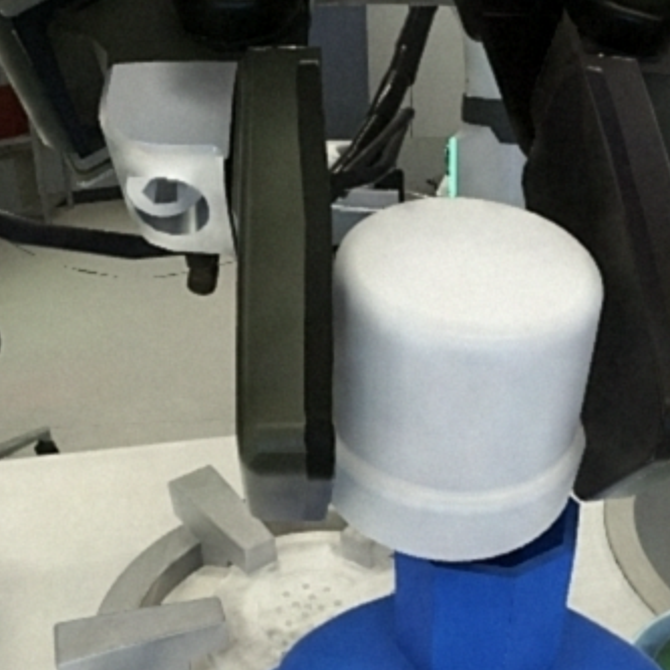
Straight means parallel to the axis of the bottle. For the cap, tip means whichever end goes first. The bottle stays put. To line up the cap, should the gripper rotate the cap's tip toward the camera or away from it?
Rotate the tip 12.7° toward the camera.

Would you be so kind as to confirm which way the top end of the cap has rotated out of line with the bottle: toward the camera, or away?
Toward

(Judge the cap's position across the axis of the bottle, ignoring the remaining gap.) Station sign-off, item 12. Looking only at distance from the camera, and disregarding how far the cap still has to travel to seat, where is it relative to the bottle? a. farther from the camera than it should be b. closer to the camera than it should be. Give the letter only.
b

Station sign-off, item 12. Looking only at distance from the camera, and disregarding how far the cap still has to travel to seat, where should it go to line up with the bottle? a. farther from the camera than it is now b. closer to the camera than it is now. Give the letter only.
a

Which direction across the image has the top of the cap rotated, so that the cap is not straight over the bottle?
Right

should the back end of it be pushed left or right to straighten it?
left

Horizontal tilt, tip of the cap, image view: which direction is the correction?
Right

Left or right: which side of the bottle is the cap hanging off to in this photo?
left
